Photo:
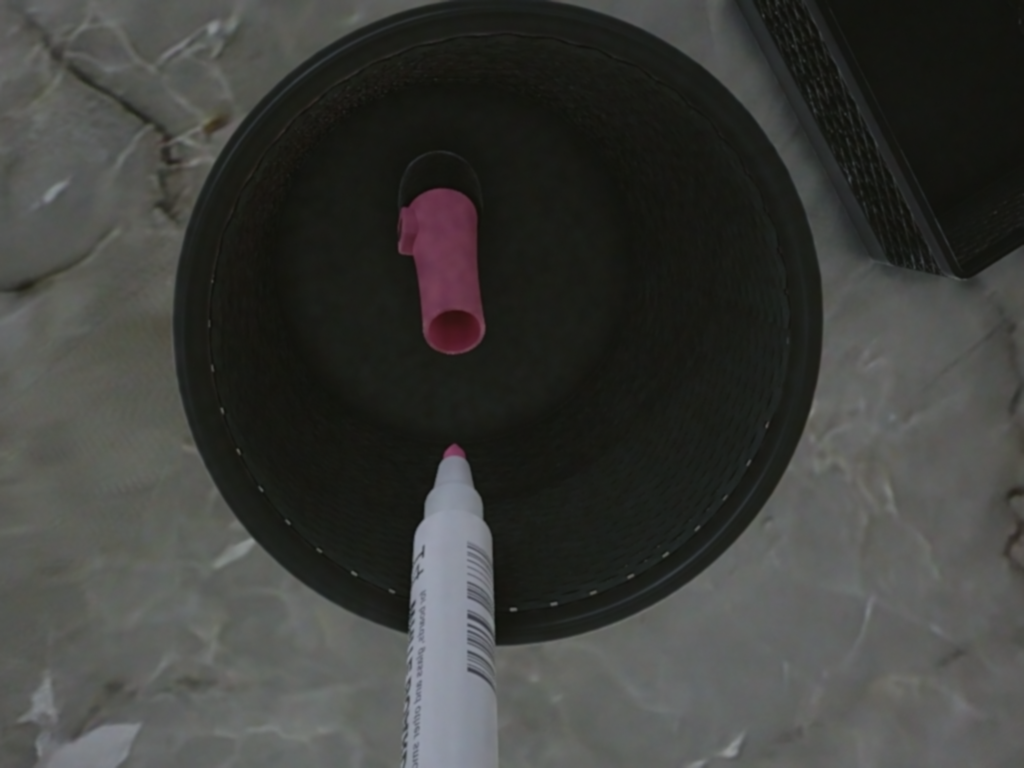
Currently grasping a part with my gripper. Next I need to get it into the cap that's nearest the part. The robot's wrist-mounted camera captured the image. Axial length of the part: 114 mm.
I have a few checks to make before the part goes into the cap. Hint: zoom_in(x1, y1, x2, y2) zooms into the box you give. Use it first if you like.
zoom_in(180, 210, 620, 650)
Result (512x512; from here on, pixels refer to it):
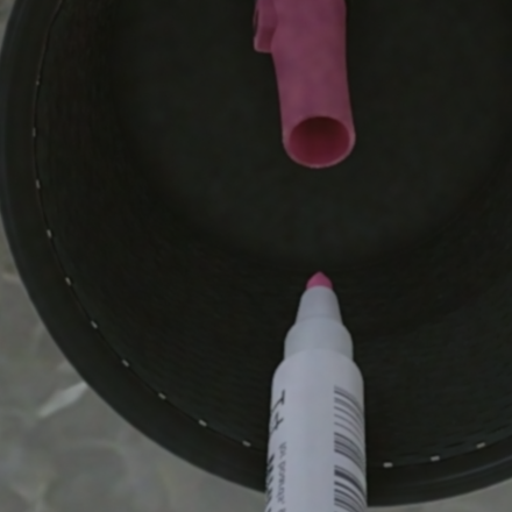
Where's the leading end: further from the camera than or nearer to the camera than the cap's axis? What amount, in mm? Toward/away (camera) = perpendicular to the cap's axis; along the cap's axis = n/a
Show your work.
Leading end at (319, 274), cap at (319, 140)
Gap along the axis ≈ 27.5 mm
Pushed straight in, it lands at (306, 149)
Its miss has a component of 7.1 px further from the camera
Scale that way ≈ 5.17 px/mm
Offset = 7.1 / 5.17 = 1.4 mm
Answer: 1.4 mm further
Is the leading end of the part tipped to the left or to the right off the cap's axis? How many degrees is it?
4 degrees right
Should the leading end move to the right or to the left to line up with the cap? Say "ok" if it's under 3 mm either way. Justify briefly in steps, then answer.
Leading end at (319, 274), cap at (319, 140)
Gap along the axis ≈ 27.5 mm
Pushed straight in, it lands at (306, 149)
Its miss has a component of 13.7 px to the left
Scale that way ≈ 6.62 px/mm
Offset = 13.7 / 6.62 = 2.1 mm
Answer: ok
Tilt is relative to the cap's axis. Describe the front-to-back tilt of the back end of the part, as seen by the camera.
Leaning toward the camera
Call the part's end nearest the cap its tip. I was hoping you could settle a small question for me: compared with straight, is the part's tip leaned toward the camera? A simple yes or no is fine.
No
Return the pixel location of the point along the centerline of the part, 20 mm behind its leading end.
(318, 363)
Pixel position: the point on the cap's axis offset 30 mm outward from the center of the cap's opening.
(335, 278)
